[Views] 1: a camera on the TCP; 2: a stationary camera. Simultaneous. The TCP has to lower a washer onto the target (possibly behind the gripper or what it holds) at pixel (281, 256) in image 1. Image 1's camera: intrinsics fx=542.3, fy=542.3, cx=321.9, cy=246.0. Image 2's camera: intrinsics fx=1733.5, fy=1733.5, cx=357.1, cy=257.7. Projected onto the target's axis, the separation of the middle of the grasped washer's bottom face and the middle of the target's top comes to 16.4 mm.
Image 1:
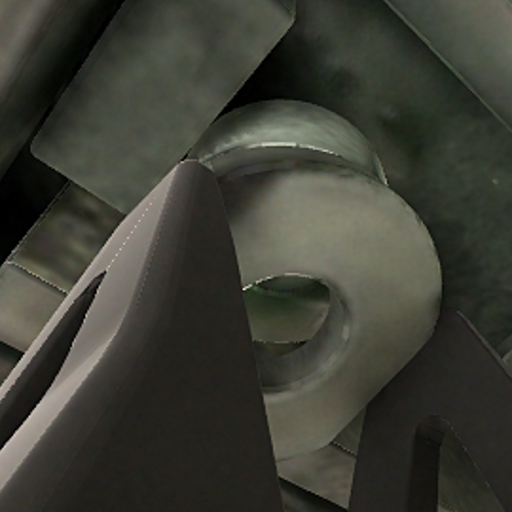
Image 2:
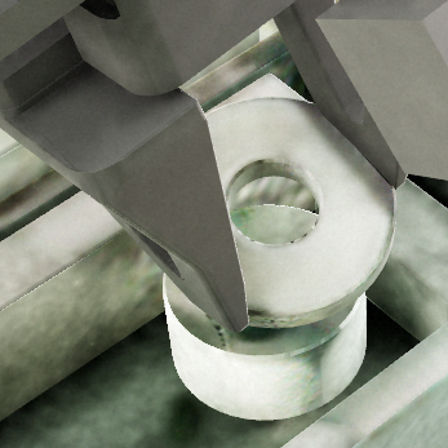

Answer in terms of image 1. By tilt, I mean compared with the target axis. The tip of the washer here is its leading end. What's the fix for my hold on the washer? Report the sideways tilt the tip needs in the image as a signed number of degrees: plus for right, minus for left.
15°

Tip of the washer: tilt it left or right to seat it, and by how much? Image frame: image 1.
Right by 15°

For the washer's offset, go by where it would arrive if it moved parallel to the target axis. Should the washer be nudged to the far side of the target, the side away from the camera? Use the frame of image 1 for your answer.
Yes

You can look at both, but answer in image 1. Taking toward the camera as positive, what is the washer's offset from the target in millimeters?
2.8 mm

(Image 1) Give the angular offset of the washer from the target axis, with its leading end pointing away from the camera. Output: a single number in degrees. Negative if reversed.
7

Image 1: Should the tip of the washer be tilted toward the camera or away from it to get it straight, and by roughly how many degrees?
Toward the camera, 7°

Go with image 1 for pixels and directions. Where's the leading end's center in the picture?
(269, 306)

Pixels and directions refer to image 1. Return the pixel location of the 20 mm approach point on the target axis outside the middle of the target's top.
(277, 339)

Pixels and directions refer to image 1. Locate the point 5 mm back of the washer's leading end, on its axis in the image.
(277, 327)

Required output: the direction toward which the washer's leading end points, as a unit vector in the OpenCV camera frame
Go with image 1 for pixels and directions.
[-0.30, -0.45, 0.84]

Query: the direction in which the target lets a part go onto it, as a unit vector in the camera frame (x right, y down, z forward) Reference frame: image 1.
[-0.04, -0.55, 0.84]

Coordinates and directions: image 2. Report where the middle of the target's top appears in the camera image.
(263, 277)

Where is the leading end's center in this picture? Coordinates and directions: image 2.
(274, 217)

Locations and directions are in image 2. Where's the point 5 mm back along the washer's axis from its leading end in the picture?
(274, 206)

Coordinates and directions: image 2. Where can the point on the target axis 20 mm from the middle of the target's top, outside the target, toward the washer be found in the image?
(257, 208)

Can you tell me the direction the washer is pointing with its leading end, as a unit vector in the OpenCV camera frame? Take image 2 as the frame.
[-0.05, 0.43, 0.90]

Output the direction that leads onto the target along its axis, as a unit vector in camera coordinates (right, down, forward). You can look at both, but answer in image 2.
[0.02, 0.66, 0.75]

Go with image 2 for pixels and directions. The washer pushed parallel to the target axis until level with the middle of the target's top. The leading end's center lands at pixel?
(278, 274)

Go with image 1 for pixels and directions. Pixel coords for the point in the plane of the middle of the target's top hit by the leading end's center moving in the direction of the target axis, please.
(273, 242)

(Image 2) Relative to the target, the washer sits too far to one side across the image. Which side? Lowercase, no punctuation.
right

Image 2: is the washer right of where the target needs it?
yes
